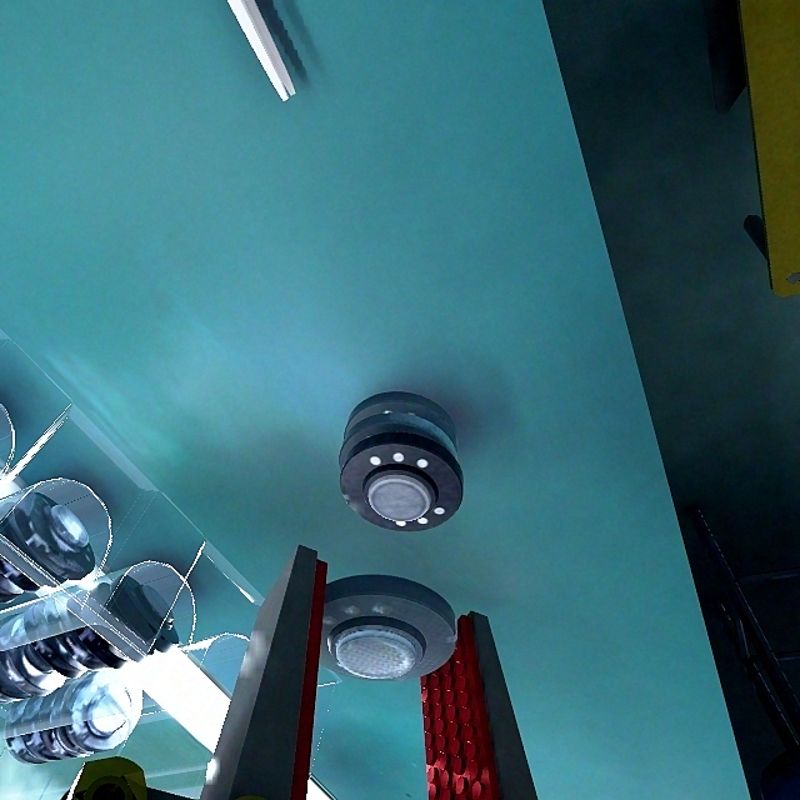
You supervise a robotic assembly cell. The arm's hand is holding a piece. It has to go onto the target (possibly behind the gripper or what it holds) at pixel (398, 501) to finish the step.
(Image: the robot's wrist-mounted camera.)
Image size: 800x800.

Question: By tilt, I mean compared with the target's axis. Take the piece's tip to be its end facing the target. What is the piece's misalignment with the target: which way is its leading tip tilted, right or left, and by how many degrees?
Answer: Left, 5 degrees
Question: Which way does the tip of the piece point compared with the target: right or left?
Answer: Left
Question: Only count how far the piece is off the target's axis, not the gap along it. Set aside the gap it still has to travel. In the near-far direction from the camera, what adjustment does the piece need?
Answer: Move it farther from the camera.
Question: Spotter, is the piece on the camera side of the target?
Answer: Yes
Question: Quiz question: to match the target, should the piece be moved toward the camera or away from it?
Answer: Away from it
